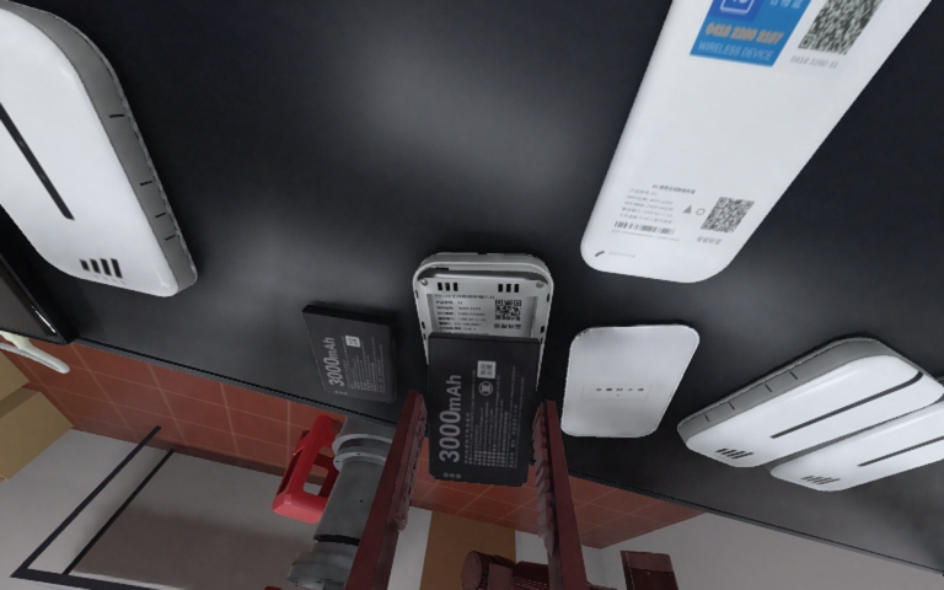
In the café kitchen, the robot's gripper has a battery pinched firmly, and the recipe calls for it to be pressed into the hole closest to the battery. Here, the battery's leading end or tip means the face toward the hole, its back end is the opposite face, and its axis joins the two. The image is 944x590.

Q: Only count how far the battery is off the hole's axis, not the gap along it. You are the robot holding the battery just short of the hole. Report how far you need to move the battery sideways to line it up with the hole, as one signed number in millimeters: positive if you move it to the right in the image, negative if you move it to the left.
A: -1.1 mm
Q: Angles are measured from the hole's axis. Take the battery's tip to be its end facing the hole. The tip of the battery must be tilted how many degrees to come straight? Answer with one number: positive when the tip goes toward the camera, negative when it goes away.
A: +23°
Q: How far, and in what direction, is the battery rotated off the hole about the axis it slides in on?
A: 2 degrees clockwise
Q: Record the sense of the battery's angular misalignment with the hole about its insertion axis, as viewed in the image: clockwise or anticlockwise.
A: clockwise
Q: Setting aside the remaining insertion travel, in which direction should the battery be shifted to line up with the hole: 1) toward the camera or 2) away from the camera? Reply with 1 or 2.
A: 1
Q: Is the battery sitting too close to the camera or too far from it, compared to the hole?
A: Too far
